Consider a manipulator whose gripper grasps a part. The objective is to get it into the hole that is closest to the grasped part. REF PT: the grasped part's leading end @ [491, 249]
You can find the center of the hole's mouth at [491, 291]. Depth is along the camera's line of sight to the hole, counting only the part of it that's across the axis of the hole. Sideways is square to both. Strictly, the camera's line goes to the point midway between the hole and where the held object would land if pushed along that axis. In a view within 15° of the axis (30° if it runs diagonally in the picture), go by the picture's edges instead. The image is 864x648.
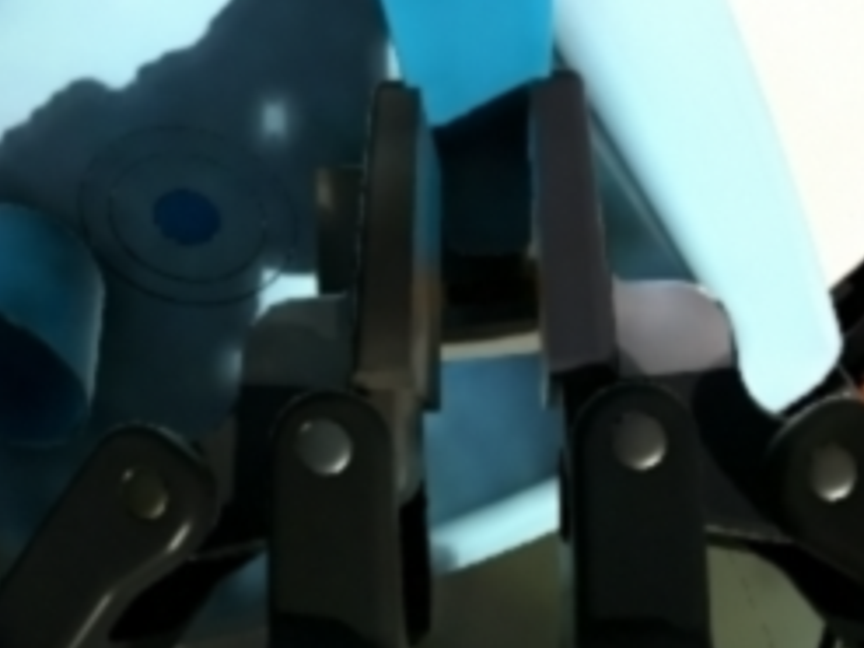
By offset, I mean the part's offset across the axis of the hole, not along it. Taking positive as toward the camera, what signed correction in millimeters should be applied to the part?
+7 mm

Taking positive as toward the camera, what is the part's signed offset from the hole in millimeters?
-7 mm

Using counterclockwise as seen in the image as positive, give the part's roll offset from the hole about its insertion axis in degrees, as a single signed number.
-5

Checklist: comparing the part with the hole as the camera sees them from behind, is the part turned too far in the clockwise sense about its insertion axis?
Yes

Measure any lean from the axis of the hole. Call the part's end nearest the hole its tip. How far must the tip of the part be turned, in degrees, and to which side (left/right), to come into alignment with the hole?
12 degrees, left
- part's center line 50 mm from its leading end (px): [469, 102]
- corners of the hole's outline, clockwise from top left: [444, 283], [533, 276], [537, 298], [447, 306]
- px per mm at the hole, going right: 5.3
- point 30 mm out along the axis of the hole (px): [523, 234]
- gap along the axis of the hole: 2 mm
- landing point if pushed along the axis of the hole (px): [489, 253]
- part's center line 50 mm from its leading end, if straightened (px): [554, 111]
